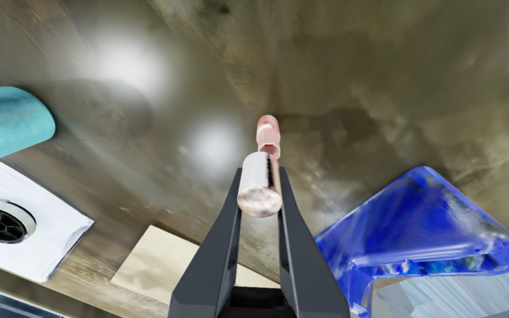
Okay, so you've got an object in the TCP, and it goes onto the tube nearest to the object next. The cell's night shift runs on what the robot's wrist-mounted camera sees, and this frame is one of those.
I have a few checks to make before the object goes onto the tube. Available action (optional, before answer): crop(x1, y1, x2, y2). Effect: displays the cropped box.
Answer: crop(210, 100, 320, 210)
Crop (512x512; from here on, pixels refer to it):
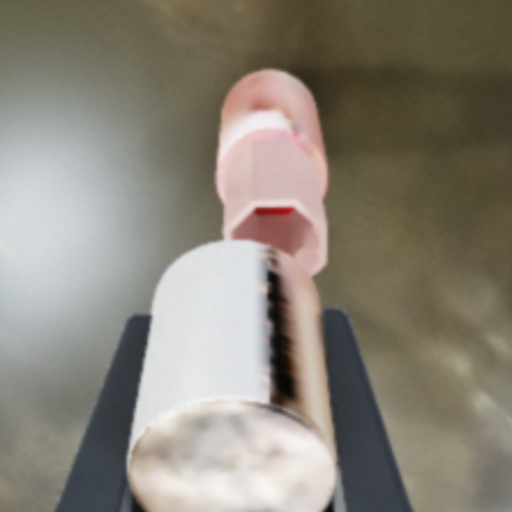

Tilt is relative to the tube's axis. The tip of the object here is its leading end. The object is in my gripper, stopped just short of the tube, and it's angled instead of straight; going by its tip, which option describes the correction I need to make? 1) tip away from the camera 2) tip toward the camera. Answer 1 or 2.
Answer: 1

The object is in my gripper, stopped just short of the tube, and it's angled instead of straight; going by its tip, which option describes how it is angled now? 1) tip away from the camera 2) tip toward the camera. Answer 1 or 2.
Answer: 2

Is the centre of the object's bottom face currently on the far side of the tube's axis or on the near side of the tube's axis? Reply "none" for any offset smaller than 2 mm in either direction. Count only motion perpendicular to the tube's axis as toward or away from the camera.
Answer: Near side

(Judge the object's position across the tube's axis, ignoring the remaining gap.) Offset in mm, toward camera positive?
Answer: 4.6 mm

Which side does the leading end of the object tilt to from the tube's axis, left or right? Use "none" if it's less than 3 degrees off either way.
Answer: none

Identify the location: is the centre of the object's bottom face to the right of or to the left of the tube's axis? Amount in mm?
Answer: 6.6 mm left

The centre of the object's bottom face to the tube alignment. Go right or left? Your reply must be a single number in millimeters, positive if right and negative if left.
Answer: +6.6

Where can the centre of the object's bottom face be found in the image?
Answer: (236,308)

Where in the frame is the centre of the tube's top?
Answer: (274,246)

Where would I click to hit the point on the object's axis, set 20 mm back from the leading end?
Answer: (234,393)

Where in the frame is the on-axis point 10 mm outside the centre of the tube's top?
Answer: (275,272)

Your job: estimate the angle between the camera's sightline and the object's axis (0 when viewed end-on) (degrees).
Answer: 36

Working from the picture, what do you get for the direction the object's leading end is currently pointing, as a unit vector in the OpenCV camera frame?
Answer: [0.04, -0.55, 0.83]

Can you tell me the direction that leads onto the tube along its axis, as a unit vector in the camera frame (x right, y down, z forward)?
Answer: [0.05, -0.48, 0.87]

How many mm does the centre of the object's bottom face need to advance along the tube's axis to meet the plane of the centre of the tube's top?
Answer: 30.2 mm

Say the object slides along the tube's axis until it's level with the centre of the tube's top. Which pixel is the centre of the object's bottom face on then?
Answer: (239,225)

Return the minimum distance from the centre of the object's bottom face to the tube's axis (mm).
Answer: 8.1
